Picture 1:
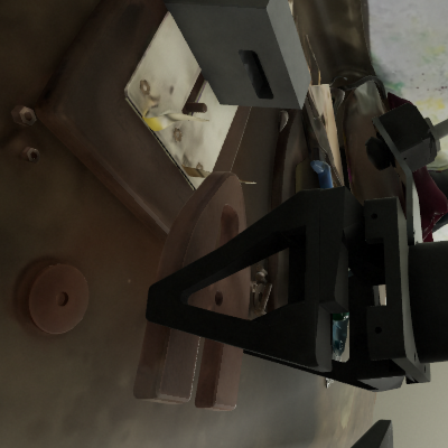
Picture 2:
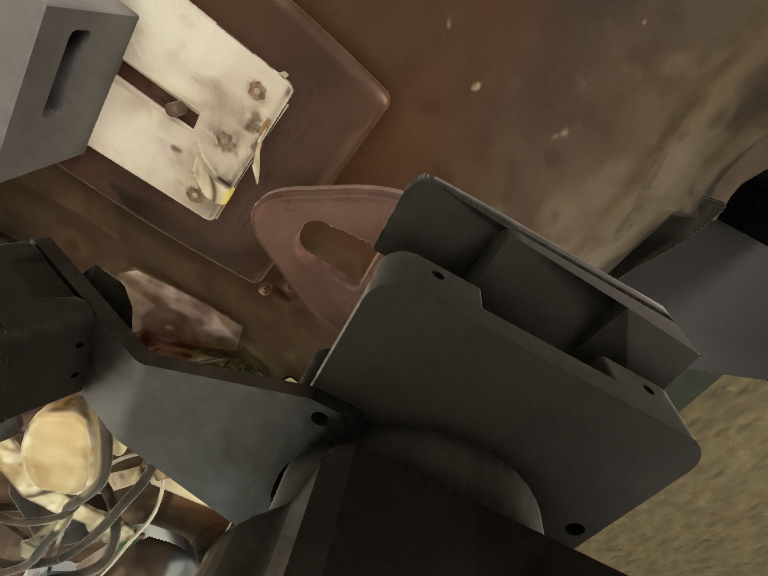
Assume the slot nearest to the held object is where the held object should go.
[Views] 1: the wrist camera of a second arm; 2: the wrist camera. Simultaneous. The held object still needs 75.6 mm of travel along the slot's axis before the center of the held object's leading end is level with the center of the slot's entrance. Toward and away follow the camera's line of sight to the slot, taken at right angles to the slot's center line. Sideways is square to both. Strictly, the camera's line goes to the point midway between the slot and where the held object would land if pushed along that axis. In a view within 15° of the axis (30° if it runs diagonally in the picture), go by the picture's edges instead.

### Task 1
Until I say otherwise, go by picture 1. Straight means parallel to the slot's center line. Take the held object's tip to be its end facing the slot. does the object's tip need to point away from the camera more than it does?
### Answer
yes
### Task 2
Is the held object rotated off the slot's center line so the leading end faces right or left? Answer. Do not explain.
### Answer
Left
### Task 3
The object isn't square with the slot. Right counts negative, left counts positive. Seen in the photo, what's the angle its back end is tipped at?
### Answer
-9°
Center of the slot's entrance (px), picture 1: [257, 75]
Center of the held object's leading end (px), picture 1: [228, 174]
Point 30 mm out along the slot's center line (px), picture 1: [243, 110]
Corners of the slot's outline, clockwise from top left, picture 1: [236, 49], [255, 50], [275, 99], [258, 98]
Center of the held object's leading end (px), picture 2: [254, 206]
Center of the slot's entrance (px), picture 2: [65, 75]
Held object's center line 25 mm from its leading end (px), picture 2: [311, 236]
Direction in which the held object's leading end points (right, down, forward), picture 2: [-0.87, -0.46, -0.17]
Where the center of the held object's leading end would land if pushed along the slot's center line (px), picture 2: [58, 72]
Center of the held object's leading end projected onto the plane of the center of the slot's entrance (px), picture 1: [264, 78]
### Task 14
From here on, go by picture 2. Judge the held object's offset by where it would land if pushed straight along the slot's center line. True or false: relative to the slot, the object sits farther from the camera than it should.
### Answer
False
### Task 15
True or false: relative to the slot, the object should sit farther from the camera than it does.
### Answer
True
